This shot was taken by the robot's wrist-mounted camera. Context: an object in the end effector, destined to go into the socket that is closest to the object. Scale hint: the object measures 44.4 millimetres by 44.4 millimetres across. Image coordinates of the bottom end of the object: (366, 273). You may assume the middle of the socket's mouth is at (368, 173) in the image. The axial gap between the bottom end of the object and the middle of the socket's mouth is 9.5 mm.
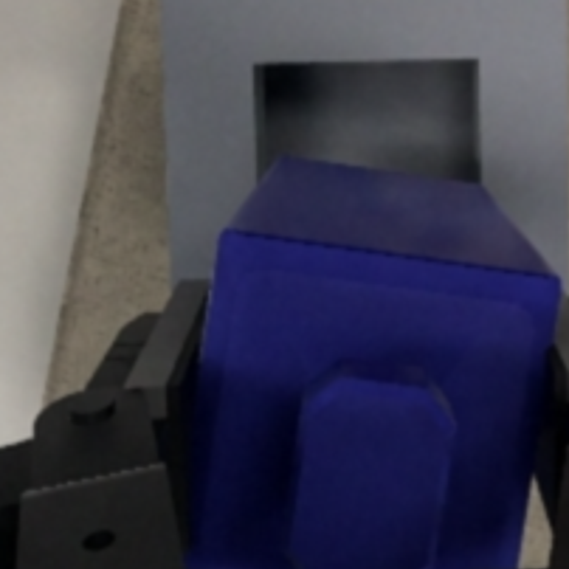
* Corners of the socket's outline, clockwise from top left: (251, 62), (479, 57), (483, 281), (259, 287)
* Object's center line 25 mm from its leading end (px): (366, 307)
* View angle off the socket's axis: 10°
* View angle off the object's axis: 14°
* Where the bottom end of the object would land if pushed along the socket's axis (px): (367, 261)
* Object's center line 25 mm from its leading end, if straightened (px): (362, 310)

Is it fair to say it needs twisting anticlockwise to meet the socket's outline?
Yes

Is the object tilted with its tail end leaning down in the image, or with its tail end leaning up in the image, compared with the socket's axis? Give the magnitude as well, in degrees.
1° up

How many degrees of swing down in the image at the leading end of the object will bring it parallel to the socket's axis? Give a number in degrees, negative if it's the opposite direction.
-1

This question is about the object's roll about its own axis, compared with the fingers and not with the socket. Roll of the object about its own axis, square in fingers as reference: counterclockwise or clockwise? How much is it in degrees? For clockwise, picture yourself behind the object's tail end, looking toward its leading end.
10° clockwise

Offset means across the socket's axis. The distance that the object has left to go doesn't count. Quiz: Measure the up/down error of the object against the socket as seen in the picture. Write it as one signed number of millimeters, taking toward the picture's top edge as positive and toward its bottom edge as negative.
-20 mm
